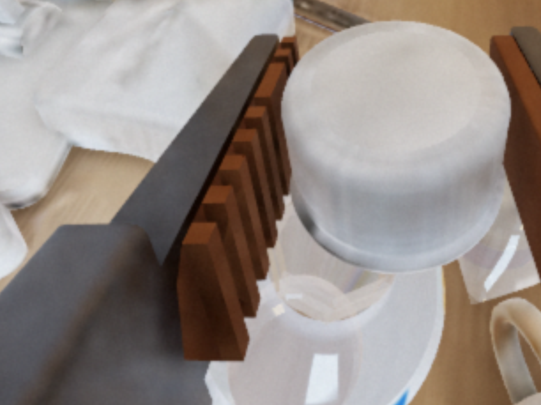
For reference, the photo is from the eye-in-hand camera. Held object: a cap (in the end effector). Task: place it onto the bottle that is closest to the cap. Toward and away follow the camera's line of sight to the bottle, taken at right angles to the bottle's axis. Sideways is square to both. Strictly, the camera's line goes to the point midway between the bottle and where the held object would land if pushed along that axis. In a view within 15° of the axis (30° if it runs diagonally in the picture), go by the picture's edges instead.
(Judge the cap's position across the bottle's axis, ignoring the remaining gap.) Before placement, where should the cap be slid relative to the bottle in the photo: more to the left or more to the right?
It should be slid more to the left.
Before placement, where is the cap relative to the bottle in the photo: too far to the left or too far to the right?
It's too far to the right.
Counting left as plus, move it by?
5 mm
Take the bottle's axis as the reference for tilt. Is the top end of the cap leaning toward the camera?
No
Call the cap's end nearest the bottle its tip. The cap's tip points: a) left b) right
b
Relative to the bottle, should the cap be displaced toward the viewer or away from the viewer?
Toward the viewer
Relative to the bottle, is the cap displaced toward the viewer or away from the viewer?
Away from the viewer
